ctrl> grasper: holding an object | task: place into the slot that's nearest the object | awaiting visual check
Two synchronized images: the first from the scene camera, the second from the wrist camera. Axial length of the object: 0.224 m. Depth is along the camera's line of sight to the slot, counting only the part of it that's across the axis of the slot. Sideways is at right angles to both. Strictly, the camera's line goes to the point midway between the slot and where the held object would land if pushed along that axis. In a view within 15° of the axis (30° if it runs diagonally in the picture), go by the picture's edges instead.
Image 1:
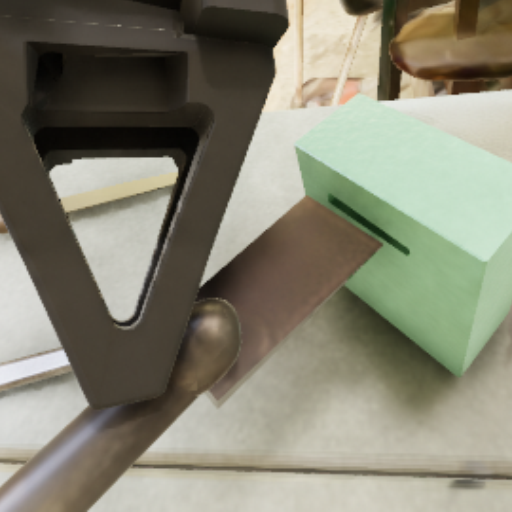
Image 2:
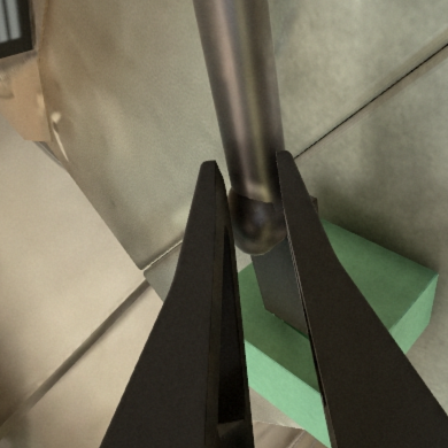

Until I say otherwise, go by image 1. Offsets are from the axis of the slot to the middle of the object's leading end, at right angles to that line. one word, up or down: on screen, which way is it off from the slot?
up

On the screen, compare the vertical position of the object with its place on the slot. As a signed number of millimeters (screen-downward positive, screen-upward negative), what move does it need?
+5.7 mm

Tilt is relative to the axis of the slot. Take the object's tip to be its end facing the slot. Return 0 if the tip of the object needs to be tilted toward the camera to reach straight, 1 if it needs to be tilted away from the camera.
0

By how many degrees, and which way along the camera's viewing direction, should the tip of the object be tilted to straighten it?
3° toward the camera

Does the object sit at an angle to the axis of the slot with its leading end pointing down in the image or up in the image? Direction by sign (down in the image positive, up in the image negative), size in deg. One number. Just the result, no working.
-1

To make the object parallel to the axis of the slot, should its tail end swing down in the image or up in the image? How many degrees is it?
Up, 1°
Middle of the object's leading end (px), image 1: (342, 218)
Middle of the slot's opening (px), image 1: (365, 222)
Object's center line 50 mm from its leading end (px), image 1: (216, 340)
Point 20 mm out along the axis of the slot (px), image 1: (321, 265)
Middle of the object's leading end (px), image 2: (296, 327)
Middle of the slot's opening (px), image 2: (295, 324)
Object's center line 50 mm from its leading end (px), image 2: (276, 217)
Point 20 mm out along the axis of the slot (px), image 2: (292, 287)
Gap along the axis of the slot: 0.0056 m
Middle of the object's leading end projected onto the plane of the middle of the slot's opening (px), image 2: (297, 337)
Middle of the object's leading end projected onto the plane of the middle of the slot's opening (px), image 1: (354, 207)
